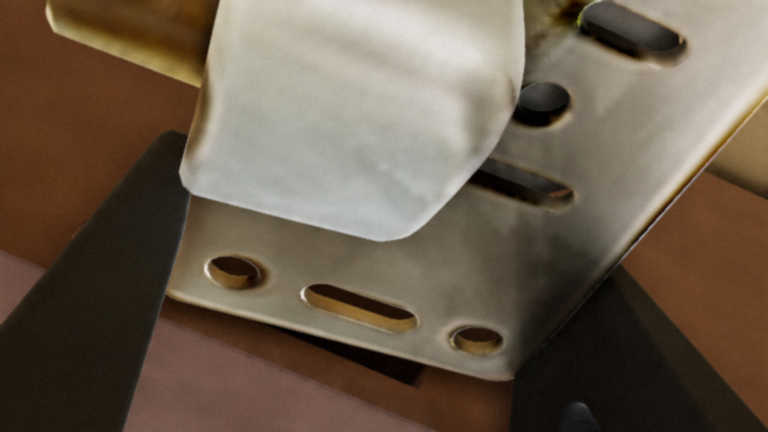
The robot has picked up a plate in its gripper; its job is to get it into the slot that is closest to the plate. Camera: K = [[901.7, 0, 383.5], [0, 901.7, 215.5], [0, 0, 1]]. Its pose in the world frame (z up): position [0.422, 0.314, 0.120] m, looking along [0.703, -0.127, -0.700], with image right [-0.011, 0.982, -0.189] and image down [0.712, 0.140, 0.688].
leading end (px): x=332, y=337
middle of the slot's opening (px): x=253, y=304
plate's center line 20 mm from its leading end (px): x=399, y=225
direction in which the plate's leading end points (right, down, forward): [-0.34, 0.59, 0.73]
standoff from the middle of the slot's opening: 3.9 mm
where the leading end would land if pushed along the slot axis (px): x=321, y=356

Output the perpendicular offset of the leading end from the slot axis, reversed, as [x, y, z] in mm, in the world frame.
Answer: [-3.0, -8.3, -3.2]

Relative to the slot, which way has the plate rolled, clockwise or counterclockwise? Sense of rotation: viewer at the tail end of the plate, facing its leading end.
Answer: counterclockwise

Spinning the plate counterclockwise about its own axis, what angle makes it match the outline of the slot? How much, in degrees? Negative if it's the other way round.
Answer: -8.8

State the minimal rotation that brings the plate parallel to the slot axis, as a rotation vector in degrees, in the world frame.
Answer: [-1, -2, 0]

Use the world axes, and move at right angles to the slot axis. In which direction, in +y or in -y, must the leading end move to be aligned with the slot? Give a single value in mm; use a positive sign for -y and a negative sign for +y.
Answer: 8.3

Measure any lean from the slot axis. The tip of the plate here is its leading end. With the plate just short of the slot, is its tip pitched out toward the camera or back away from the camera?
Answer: Back away from the camera

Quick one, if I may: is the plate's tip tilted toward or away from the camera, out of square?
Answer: Away

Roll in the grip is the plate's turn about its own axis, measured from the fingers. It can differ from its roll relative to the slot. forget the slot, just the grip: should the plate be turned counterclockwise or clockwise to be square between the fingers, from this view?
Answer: counterclockwise

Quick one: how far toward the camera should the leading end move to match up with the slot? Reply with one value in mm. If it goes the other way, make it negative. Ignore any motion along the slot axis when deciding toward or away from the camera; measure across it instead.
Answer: -2.1

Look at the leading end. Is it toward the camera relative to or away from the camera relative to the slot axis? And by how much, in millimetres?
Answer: toward, 2.1 mm
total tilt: 2.3°
